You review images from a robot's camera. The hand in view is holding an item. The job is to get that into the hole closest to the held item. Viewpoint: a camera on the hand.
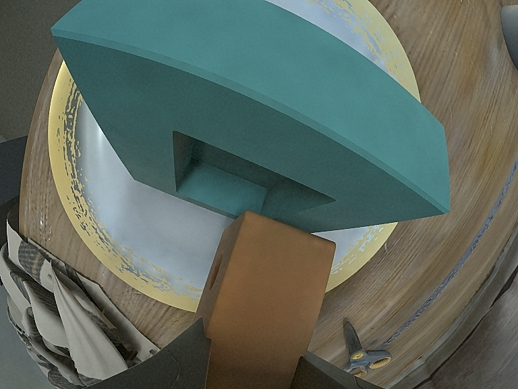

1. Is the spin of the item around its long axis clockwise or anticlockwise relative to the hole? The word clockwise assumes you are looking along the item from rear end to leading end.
Anticlockwise
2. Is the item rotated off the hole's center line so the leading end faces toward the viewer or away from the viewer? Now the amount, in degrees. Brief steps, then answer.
If it were straight, the item would be seen about 82° from end-on
It's seen about 79° from end-on
Its rear end leans 82 - 79 = 3° toward the viewer, so its leading end points away from the viewer
Final answer: Away, 3 deg
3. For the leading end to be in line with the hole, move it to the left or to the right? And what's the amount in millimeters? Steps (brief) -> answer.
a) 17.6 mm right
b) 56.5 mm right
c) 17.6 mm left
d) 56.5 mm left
Leading end at (269, 234), hole at (231, 195)
Gap along the axis ≈ 4.1 mm
Pushed straight in, it lands at (272, 225)
Its miss has a component of 47.5 px to the right
Scale that way ≈ 2.7 px/mm
Offset = 47.5 / 2.7 = 17.6 mm
Final answer: c
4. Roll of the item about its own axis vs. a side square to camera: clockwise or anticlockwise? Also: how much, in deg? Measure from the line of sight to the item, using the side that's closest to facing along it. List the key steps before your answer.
Across its leading end, its midline runs from (232, 221) to (303, 246)
Square to the camera, that would run from (232, 223) to (307, 245)
So it's rolled about 16° clockwise
Final answer: Clockwise, 16 deg
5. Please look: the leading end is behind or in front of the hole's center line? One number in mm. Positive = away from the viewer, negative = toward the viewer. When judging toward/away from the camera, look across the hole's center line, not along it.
27.9
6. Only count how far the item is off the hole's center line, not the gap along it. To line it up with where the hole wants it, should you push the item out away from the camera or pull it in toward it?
Pull in
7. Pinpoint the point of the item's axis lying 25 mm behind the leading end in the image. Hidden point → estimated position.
(252, 291)
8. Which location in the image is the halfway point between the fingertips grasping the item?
(246, 336)
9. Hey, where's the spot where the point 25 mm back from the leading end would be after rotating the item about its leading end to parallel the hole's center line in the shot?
(252, 291)
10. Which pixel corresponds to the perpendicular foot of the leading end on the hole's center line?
(226, 207)
